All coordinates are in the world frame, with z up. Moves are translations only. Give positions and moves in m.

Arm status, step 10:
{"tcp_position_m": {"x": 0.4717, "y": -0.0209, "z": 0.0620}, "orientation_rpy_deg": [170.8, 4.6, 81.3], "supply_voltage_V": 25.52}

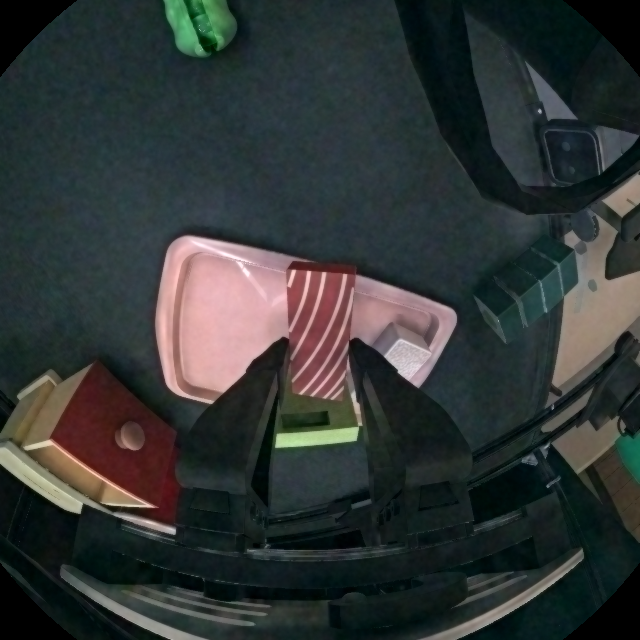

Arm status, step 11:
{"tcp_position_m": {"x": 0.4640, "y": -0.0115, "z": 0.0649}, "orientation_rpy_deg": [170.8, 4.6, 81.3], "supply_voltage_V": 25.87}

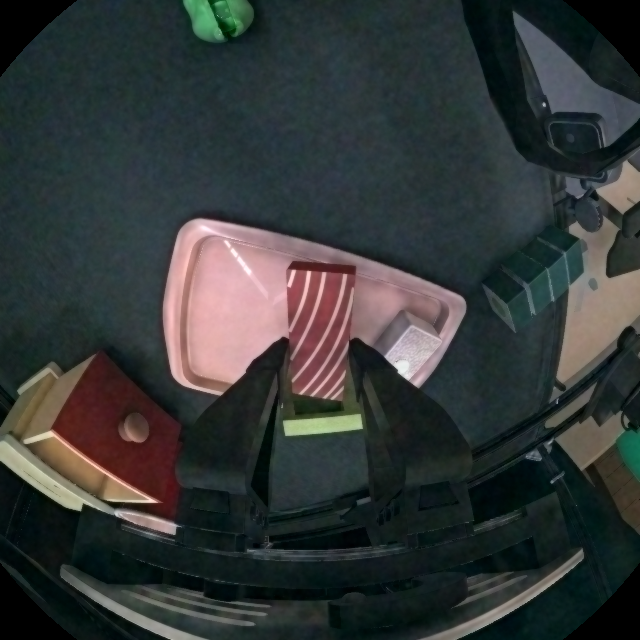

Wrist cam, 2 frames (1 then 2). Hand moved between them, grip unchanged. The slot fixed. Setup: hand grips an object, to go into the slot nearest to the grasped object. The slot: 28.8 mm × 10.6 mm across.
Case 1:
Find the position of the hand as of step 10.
{"x": 0.4717, "y": -0.0209, "z": 0.0620}
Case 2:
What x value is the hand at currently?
0.4640 m
